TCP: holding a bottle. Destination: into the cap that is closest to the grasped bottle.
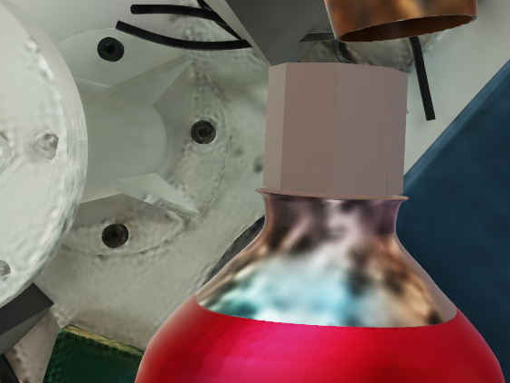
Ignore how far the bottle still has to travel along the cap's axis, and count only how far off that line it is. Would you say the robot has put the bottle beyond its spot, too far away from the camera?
No

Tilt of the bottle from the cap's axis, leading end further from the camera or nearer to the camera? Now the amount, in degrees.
Further, 1°

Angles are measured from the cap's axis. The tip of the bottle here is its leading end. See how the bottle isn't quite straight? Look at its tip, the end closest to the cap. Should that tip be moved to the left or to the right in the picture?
Left

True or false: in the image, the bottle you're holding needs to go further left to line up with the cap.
False

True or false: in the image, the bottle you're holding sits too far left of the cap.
True
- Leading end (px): x=338, y=69
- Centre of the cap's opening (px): x=405, y=29
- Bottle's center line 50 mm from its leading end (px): x=323, y=350
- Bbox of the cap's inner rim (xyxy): [339, 14, 473, 42]
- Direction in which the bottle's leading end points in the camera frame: [0.05, -1.00, 0.02]
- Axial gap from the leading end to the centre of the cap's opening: 7.0 mm
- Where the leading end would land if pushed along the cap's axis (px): x=333, y=31
